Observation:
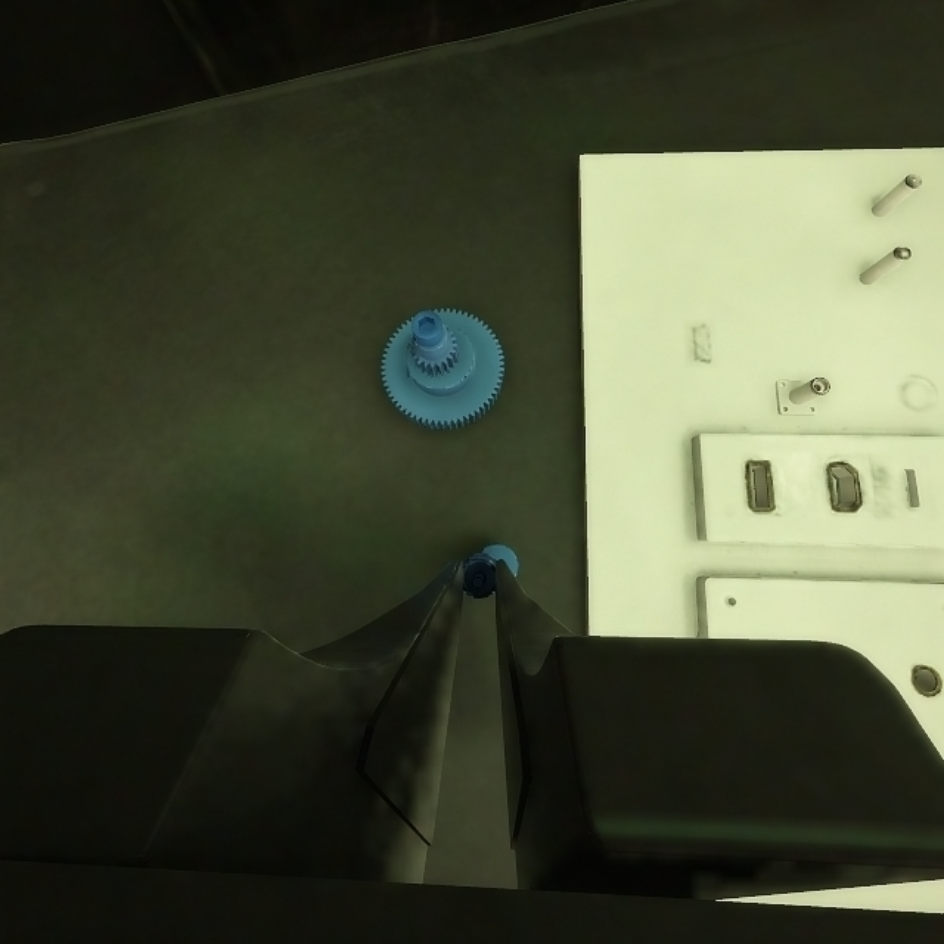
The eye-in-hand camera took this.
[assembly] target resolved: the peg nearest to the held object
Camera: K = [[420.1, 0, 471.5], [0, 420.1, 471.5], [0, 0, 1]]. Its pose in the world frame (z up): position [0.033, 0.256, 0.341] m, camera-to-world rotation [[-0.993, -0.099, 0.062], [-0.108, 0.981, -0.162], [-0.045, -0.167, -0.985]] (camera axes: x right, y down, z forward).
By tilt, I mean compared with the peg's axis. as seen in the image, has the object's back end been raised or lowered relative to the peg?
it's been lowered.
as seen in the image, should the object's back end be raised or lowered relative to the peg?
it should be raised.
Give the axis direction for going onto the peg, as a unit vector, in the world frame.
[0.00, 0.00, -1.00]
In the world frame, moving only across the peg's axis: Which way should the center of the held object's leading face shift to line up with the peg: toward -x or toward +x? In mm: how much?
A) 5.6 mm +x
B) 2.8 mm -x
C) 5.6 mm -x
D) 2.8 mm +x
C
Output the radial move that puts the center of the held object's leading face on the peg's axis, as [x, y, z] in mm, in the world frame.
[-5.6, -2.8, 0.0]
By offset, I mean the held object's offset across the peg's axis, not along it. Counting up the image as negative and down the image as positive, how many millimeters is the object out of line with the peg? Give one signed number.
+2.2 mm
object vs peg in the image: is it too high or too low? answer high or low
low
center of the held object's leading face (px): [480, 572]
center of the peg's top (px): [496, 565]
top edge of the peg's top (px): [496, 543]
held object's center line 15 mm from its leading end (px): [479, 578]
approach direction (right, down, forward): [0.05, 0.17, 0.98]
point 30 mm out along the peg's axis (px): [498, 571]
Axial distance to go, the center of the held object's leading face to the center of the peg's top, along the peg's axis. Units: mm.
Hard to tell when looking along the axis: roughly 0 to 14 mm. A side view would settle it.
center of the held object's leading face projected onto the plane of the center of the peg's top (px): [481, 571]
